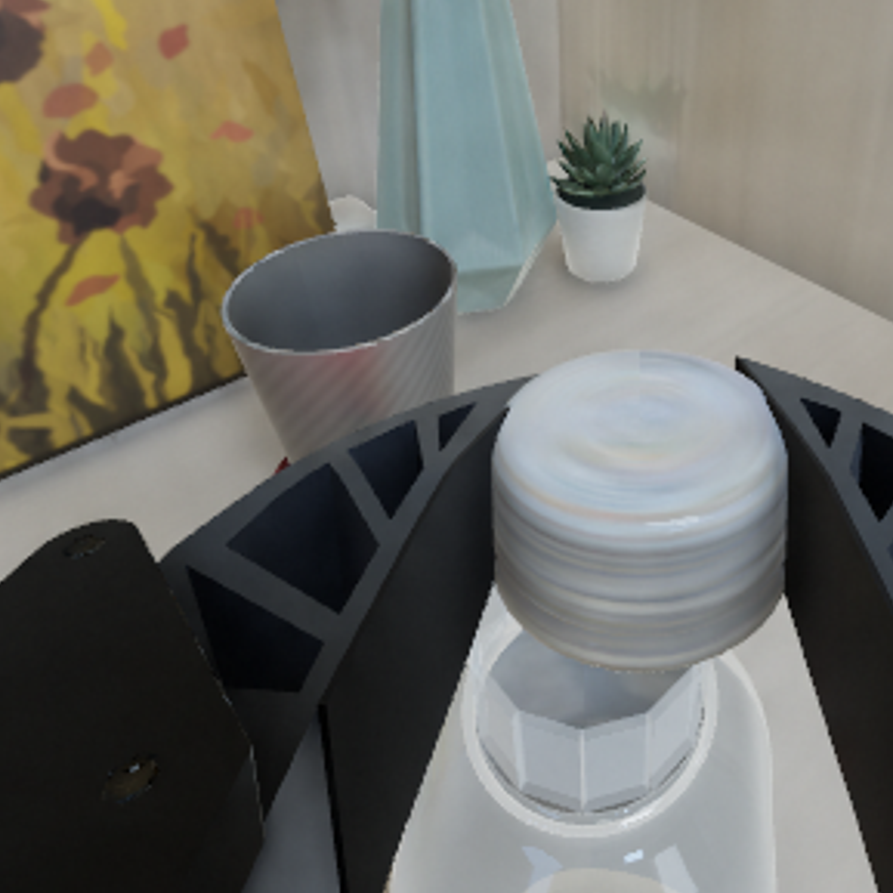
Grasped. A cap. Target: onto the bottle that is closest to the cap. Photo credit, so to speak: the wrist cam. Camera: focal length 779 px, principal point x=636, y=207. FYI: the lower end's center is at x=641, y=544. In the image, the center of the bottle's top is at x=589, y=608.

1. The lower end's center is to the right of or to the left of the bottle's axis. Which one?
right
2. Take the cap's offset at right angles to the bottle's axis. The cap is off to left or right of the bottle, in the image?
Right
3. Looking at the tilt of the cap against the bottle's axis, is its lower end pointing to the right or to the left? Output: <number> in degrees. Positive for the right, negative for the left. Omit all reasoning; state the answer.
0.9
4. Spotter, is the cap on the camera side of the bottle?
No
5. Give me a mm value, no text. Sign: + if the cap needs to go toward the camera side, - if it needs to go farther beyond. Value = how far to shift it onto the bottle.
3
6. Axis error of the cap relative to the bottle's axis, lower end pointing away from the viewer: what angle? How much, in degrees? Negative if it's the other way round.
-8.7
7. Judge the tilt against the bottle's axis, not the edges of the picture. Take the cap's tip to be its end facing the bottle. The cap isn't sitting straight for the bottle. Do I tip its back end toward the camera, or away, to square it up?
Toward
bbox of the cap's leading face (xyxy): [492, 452, 790, 676]
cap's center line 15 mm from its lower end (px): x=640, y=454
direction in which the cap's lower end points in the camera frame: [0.01, 0.94, 0.33]
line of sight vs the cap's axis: 47.1°
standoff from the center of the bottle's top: 10 mm
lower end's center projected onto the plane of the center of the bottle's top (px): x=639, y=590
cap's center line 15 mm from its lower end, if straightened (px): x=642, y=466
